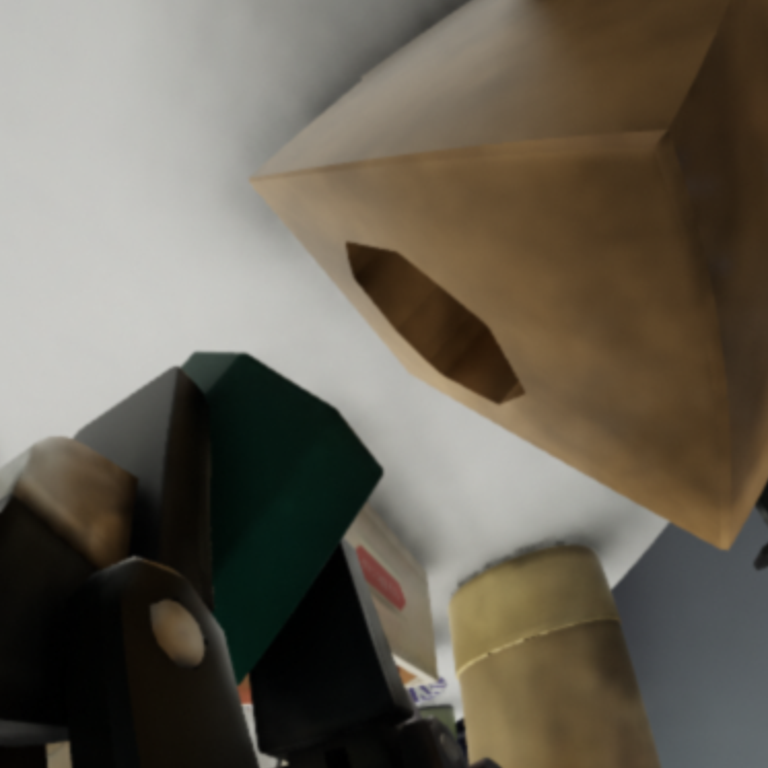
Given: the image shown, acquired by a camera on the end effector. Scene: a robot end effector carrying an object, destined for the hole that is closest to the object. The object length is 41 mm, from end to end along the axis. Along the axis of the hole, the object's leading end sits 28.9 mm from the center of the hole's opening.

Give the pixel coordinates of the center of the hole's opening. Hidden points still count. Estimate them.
[431, 331]
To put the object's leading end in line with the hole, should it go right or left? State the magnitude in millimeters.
Right, 6.4 mm
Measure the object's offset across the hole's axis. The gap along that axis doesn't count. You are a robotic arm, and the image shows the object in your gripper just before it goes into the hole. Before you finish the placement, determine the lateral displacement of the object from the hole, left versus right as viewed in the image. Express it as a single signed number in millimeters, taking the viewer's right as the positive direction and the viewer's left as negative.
-6.4 mm
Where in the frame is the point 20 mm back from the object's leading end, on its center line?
[219, 514]
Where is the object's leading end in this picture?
[288, 425]
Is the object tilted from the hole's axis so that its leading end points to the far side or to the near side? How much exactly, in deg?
Far side, 23 degrees
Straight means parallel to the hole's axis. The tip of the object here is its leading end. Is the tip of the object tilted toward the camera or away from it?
away
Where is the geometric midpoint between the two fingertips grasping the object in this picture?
[227, 493]
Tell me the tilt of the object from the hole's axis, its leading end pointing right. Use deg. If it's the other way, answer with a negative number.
-9
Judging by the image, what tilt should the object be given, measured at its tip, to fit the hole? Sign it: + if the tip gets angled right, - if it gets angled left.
9°
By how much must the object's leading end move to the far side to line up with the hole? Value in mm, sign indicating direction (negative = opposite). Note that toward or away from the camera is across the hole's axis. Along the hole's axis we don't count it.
-4.1
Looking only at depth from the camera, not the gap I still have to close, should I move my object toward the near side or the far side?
Toward the near side.
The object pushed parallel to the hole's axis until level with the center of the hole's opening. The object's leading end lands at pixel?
[401, 311]
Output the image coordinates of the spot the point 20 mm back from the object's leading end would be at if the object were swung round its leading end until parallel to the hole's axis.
[209, 499]
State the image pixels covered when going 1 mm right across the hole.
5.7
